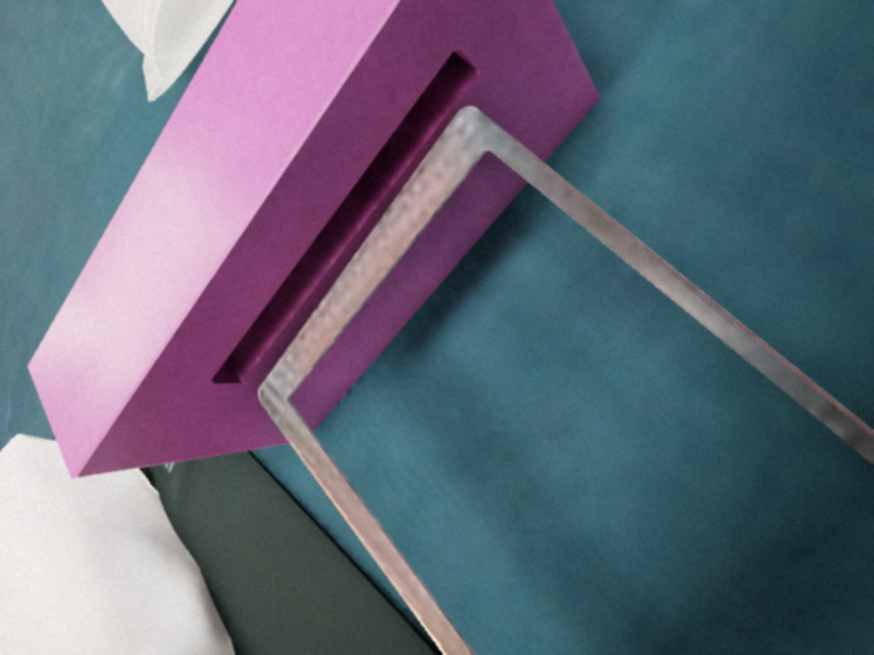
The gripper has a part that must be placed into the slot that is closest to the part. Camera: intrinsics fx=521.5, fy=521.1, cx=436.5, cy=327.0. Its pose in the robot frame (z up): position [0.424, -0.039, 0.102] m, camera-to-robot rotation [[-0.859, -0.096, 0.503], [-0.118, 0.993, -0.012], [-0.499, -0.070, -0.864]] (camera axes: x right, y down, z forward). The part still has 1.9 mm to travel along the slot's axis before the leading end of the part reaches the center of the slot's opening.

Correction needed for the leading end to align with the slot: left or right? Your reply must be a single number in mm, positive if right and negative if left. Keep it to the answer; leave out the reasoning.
-0.4
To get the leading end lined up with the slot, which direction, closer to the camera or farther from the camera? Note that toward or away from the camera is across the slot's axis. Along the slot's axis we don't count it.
Closer
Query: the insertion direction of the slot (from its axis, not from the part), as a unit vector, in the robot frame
[0.78, -0.63, 0.00]
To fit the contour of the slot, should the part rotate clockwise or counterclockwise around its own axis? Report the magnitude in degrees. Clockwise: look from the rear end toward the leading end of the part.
0°
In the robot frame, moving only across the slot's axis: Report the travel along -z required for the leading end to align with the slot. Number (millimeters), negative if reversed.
-7.6
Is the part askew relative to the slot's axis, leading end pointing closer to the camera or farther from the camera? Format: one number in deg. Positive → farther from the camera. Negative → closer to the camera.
-3
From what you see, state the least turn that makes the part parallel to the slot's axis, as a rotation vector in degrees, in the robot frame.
[3, 3, -2]
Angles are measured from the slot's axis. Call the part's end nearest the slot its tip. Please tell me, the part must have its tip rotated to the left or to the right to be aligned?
To the right.
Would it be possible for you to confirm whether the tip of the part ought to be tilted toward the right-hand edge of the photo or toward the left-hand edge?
It ought to be tilted toward the right-hand edge.
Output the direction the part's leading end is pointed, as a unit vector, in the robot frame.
[0.80, -0.59, 0.07]
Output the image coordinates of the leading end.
(353, 263)
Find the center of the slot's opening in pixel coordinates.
(332, 241)
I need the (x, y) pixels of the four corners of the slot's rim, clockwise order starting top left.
(457, 45), (479, 72), (241, 383), (208, 383)
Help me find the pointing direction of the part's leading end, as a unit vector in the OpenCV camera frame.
[-0.65, -0.67, 0.34]
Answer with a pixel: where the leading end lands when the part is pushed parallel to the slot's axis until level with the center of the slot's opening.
(348, 257)
